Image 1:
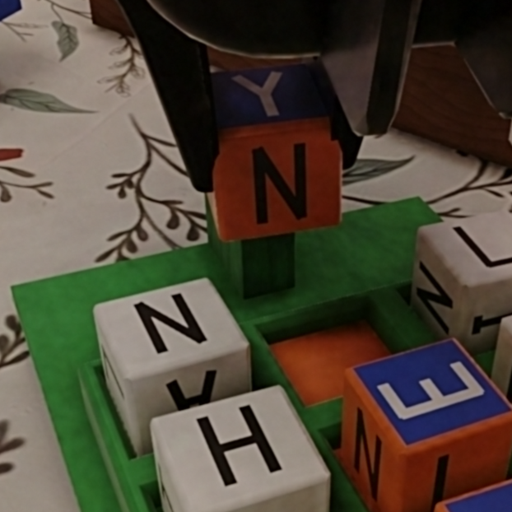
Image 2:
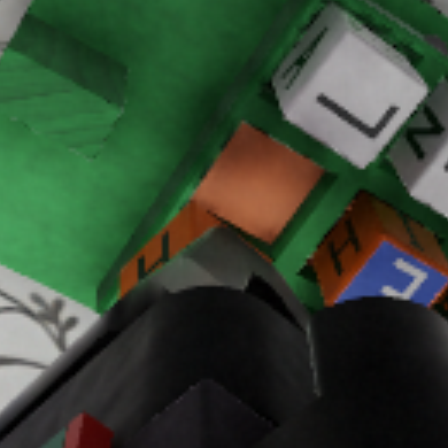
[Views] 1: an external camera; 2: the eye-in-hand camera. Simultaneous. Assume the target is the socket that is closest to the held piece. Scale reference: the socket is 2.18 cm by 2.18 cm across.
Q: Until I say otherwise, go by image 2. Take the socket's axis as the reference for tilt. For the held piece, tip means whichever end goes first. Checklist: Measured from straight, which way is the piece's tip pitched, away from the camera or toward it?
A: The tip is pitched 3° toward the camera.
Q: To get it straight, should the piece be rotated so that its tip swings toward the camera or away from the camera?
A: Away from the camera
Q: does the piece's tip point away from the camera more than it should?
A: no
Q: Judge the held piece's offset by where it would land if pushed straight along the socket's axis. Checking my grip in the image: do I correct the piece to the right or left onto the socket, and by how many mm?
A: Right, 13.9 mm
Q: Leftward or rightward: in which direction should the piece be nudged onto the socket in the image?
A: Rightward
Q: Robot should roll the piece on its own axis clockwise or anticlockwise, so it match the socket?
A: anticlockwise
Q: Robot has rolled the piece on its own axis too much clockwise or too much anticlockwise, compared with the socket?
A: clockwise
